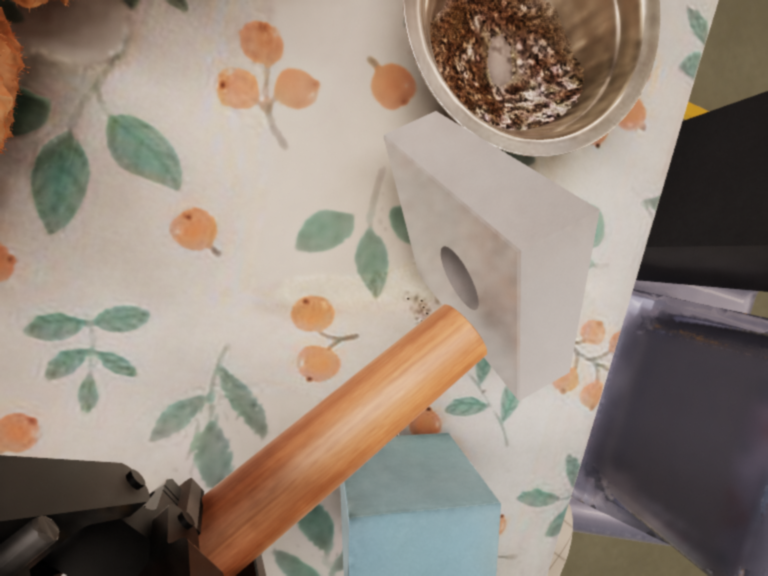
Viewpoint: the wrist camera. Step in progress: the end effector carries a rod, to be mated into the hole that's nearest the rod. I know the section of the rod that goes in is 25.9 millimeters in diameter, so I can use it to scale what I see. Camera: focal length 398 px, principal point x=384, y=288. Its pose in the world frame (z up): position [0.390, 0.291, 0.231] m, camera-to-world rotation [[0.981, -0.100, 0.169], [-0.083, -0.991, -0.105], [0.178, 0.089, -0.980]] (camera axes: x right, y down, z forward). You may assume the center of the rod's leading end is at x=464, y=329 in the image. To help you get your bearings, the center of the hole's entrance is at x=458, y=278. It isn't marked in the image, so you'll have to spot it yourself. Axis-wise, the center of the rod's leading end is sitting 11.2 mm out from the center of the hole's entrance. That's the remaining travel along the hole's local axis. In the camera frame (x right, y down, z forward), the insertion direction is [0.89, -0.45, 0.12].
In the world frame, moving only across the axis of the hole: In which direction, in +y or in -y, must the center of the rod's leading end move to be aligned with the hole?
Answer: +y
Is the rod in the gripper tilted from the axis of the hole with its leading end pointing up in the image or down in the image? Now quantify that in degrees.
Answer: 11 deg up
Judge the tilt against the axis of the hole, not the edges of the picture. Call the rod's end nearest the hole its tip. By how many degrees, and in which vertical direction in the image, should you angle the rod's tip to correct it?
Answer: 11° down
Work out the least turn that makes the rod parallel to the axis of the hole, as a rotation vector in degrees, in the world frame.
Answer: [1, -3, -11]
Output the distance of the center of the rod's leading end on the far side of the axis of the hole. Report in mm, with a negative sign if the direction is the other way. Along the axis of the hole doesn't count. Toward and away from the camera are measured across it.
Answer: -12
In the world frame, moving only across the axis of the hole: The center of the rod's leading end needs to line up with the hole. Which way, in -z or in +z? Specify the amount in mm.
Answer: 16 mm -z
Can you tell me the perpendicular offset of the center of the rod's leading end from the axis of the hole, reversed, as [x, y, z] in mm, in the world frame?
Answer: [-5.4, 14.2, -16.5]
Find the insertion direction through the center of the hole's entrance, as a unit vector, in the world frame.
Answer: [0.93, 0.36, 0.00]
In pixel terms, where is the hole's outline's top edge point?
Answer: x=441, y=247
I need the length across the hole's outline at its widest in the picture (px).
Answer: 71
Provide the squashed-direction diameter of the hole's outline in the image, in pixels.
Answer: 21
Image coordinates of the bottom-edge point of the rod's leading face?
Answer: x=486, y=355
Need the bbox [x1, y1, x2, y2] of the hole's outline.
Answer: [440, 246, 478, 310]
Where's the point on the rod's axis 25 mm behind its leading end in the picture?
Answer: x=415, y=370
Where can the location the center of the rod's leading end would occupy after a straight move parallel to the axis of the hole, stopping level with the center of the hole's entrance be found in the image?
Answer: x=489, y=315
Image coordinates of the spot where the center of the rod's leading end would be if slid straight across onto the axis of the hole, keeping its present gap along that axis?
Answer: x=435, y=290
